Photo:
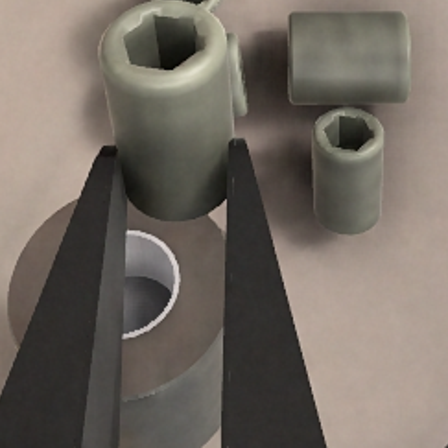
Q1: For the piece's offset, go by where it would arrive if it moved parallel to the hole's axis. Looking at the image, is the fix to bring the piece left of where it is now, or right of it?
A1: The fix is to bring it left.

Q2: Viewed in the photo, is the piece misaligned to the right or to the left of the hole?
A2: Right

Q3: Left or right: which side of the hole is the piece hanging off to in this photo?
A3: right

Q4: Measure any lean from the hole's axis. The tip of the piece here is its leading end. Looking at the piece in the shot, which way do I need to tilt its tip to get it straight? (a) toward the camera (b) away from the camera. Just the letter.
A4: b

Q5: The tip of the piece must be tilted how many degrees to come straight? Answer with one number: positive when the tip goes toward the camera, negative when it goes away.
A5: -5.3°

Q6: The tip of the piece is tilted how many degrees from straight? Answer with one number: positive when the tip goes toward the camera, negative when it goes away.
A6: +5.3°

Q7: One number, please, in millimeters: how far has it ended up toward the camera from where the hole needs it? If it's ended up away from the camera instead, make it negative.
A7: +11 mm

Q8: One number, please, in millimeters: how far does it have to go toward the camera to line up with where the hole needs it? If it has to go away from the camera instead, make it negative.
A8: -11 mm

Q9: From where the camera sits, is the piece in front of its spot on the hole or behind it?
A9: in front
